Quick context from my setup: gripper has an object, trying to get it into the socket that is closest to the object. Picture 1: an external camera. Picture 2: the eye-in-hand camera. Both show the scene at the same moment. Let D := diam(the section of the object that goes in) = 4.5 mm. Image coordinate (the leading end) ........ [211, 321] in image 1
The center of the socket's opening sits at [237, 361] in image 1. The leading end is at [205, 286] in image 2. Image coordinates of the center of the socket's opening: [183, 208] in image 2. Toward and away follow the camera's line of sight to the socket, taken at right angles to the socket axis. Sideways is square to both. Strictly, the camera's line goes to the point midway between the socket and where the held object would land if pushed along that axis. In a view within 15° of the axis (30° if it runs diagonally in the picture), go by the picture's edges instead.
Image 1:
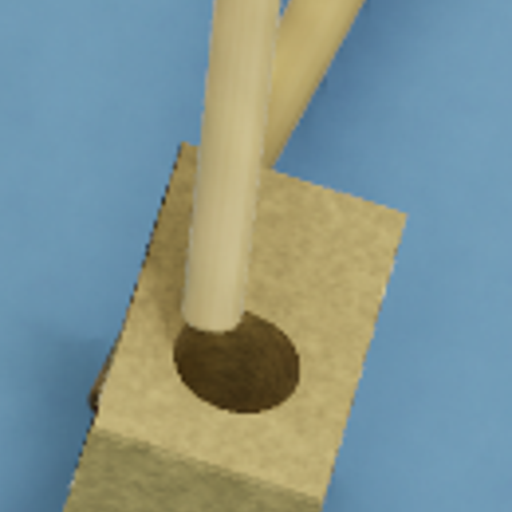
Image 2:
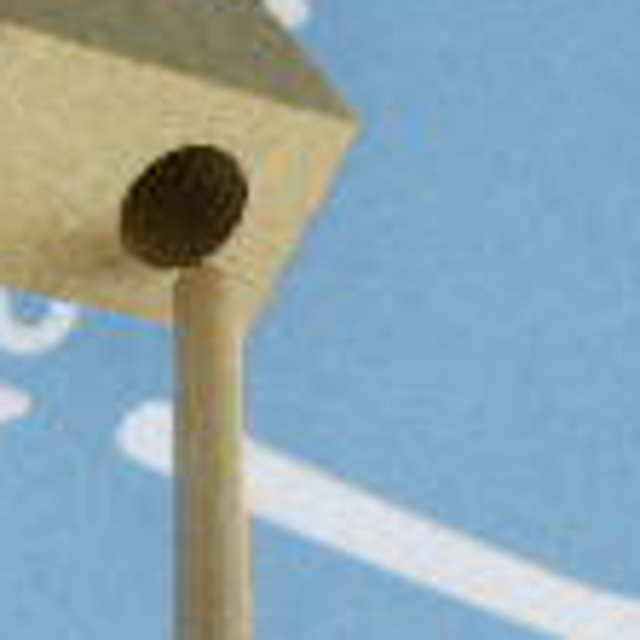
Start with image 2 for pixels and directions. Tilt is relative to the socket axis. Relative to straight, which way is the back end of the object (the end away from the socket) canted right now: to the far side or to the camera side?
Camera side

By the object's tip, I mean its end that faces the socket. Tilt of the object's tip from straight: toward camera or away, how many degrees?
Away, 12°

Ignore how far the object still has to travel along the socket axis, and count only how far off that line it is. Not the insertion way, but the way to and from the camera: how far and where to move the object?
2.2 mm closer to the camera

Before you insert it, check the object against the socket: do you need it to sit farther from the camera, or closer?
Closer

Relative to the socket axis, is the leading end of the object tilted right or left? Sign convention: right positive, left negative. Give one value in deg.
+20

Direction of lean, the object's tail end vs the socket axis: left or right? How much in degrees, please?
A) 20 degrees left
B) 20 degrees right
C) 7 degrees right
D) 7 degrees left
A
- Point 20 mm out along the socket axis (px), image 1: [295, 188]
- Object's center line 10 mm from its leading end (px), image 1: [225, 197]
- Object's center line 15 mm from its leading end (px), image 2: [207, 433]
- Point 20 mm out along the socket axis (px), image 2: [311, 390]
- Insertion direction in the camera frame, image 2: [-0.41, -0.72, 0.56]
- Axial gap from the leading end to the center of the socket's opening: 4.5 mm
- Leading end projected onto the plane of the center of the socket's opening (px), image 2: [177, 246]
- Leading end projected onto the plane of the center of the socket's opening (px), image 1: [198, 360]
